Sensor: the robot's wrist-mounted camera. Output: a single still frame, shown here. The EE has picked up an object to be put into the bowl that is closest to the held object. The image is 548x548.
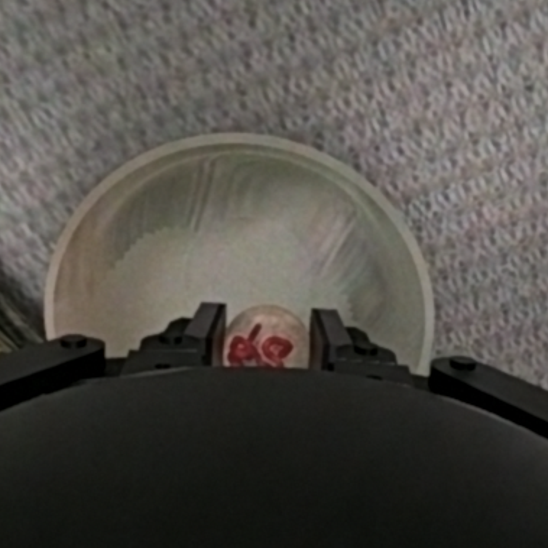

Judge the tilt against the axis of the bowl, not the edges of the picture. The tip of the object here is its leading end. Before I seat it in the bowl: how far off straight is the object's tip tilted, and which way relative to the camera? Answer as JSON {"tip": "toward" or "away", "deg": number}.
{"tip": "away", "deg": 3.8}

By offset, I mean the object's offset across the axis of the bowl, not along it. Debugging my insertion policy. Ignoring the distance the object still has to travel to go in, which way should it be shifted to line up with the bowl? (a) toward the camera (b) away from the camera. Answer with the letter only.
b

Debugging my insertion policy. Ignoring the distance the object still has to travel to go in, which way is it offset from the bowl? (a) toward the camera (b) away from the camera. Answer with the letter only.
a

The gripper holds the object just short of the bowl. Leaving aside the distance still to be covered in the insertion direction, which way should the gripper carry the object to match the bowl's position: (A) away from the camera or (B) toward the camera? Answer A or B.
A

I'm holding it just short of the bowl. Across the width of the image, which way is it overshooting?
To the right.

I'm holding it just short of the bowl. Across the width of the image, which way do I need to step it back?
To the left.

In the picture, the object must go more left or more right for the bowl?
More left
